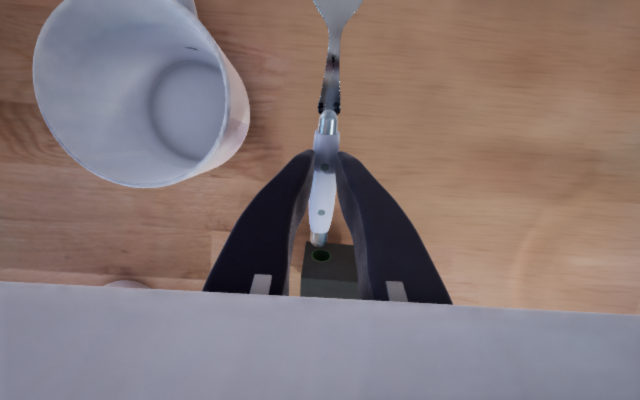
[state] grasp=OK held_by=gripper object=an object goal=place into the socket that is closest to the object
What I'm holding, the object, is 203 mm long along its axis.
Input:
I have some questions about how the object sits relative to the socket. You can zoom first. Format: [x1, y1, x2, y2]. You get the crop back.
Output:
[280, 190, 380, 290]
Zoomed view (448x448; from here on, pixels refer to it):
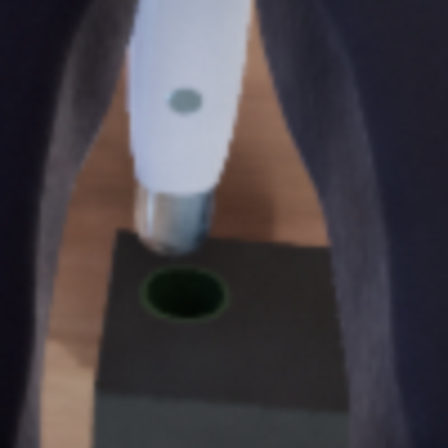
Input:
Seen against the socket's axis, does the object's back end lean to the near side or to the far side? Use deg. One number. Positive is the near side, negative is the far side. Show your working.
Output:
Leading end at x=171, y=248
50 mm back along its center line: x=190, y=9
If it were straight, that would be at x=191, y=7
The difference has a component of 2.2 px to the near side
At about 3.95 px/mm, that's 2.2 / 3.95 = 0.6 mm
Its back end leans asin(0.6 / 50) = 1° that way, so its leading end points to the far side
Answer: 1
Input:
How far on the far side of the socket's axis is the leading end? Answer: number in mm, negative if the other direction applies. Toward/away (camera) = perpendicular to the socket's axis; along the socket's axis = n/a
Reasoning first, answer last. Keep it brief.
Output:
Leading end at x=171, y=248, socket at x=185, y=294
Gap along the axis ≈ 11.1 mm
Pushed straight in, it lands at x=167, y=292
Its miss has a component of 0.3 px to the far side
Scale that way ≈ 4.37 px/mm
Offset = 0.3 / 4.37 = 0.1 mm
Answer: 0.1
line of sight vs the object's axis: 43 degrees
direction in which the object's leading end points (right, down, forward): [-0.06, 0.79, 0.60]
